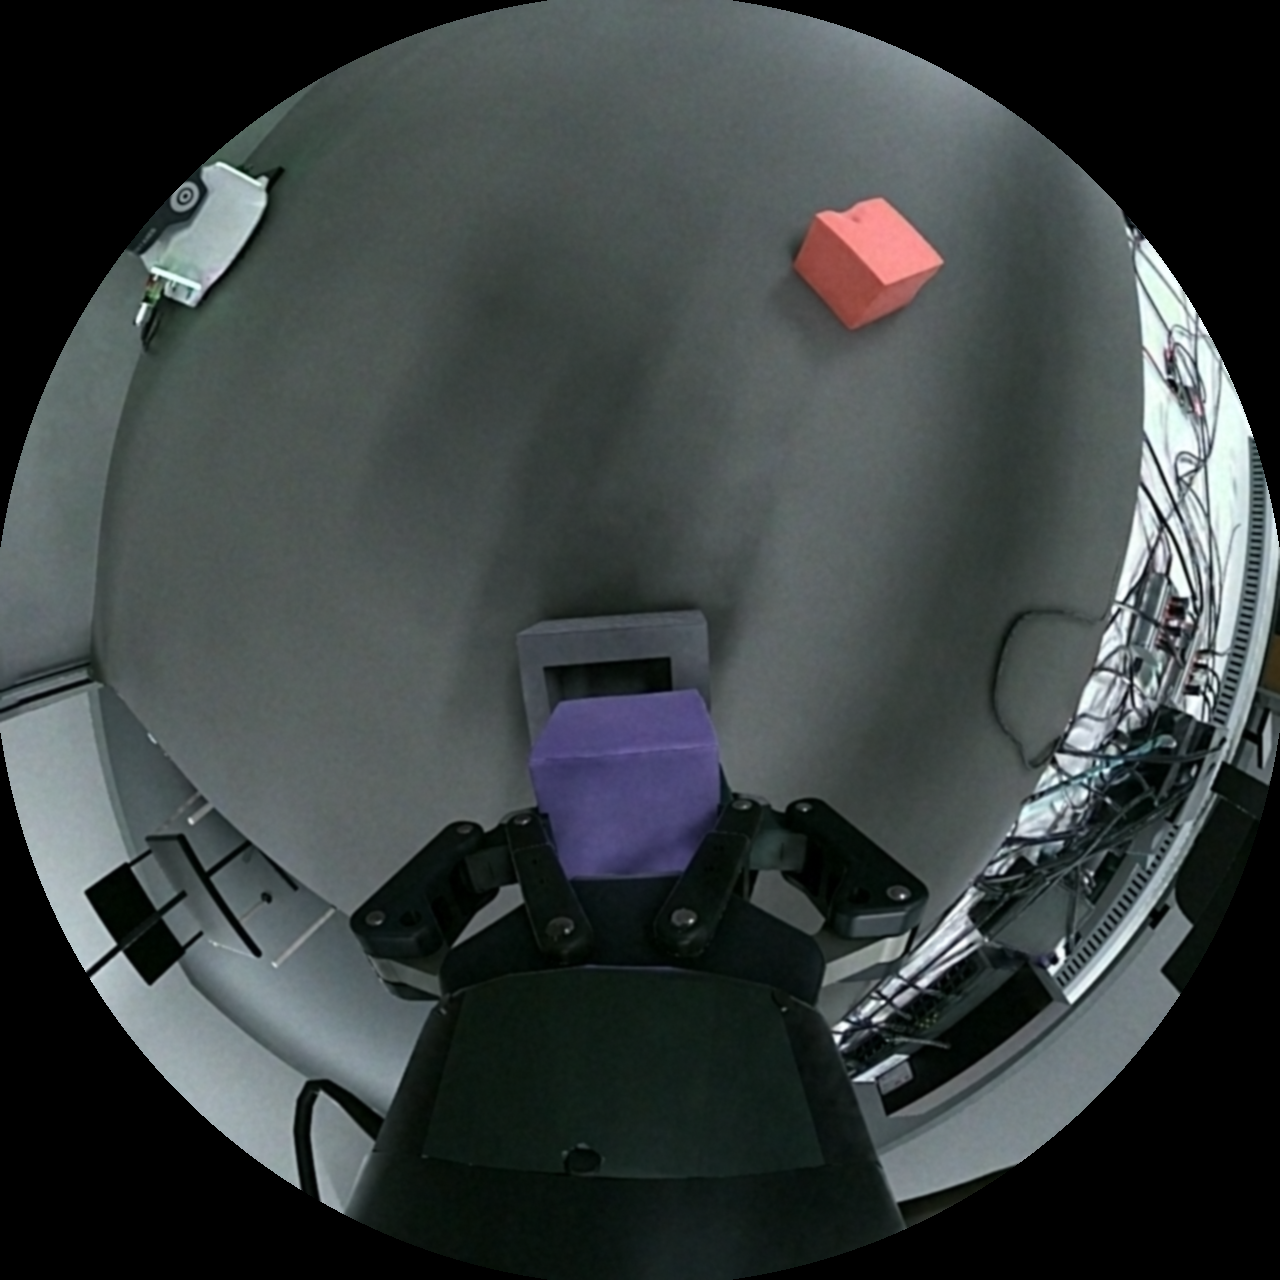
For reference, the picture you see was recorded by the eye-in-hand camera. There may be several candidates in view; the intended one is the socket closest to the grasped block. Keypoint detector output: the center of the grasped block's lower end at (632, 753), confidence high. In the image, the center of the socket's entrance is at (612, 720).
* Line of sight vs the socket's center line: 22°
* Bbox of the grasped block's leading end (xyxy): [559, 688, 699, 809]

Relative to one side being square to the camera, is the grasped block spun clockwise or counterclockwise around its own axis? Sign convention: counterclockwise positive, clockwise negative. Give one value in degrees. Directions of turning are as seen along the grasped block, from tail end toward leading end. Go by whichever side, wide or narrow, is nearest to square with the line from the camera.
5
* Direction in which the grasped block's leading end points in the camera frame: [-0.02, -0.20, 0.98]
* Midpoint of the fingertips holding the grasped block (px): (633, 782)

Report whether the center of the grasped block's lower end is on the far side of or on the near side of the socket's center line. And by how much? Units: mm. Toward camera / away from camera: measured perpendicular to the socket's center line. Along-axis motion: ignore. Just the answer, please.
Far side, 4 mm

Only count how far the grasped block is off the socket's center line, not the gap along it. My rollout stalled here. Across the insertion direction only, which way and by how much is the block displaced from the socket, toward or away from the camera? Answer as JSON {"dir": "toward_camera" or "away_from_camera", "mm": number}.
{"dir": "away_from_camera", "mm": 4}
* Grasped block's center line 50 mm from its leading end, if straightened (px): (621, 811)
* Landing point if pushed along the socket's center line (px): (636, 734)

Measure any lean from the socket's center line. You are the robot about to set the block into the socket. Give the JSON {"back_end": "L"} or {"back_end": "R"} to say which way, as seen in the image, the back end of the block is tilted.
{"back_end": "R"}

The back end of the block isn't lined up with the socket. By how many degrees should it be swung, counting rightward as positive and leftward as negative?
-5°
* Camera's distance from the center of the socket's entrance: 22.7 cm
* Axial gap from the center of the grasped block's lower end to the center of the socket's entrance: 22 mm
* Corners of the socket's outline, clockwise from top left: (542, 664), (670, 656), (677, 770), (558, 773)
